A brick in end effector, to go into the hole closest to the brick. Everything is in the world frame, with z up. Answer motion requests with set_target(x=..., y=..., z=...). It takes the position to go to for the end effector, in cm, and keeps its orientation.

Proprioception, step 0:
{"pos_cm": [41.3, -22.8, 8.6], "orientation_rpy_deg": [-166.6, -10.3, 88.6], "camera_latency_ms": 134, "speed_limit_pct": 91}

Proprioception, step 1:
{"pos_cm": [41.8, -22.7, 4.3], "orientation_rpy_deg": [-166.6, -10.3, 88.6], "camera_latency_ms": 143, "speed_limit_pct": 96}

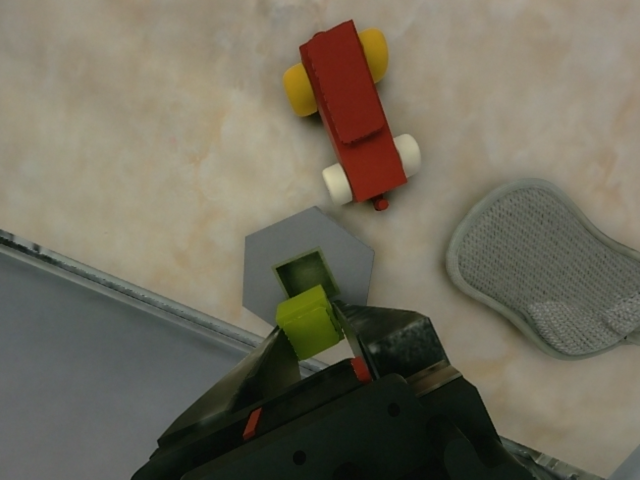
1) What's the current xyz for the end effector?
[41.8, -22.7, 4.3]
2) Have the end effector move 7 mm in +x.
set_target(x=42.5, y=-22.7, z=4.3)
